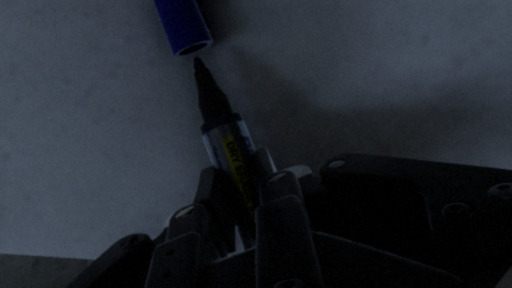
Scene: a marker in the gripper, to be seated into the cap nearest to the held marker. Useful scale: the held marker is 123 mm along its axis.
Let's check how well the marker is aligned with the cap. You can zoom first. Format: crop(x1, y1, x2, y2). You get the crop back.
crop(120, 10, 220, 110)
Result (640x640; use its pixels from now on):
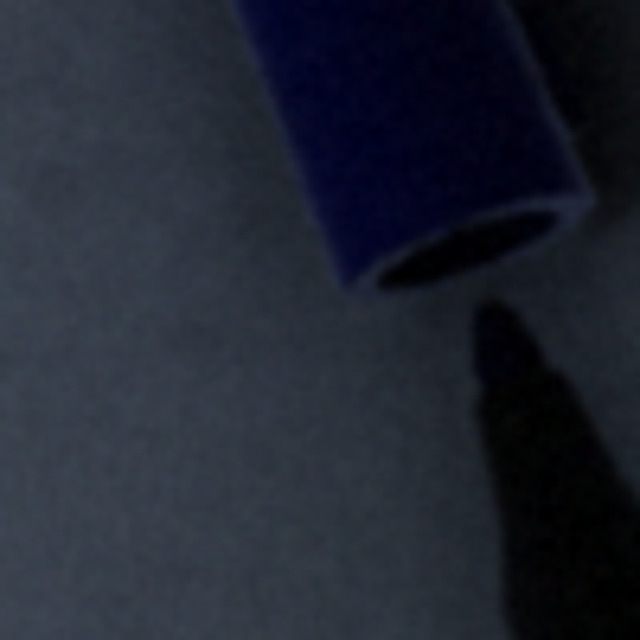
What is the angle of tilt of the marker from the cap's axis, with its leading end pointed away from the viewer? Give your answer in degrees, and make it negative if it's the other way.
13
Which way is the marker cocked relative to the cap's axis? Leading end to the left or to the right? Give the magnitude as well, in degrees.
Right, 1°
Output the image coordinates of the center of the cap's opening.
[468, 249]
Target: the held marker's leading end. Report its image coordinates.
[486, 301]
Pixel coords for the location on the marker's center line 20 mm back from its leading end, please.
[587, 570]
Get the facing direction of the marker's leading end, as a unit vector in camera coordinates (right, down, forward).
[-0.36, -0.92, 0.17]
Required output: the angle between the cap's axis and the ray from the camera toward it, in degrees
78°
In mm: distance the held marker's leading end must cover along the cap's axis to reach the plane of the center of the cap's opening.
4.6 mm
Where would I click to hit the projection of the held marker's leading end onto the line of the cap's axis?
[494, 312]
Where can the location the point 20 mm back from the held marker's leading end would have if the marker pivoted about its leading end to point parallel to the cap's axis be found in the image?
[599, 579]
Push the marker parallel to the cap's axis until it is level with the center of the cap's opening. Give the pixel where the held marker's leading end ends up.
[460, 237]
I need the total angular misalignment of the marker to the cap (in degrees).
13°
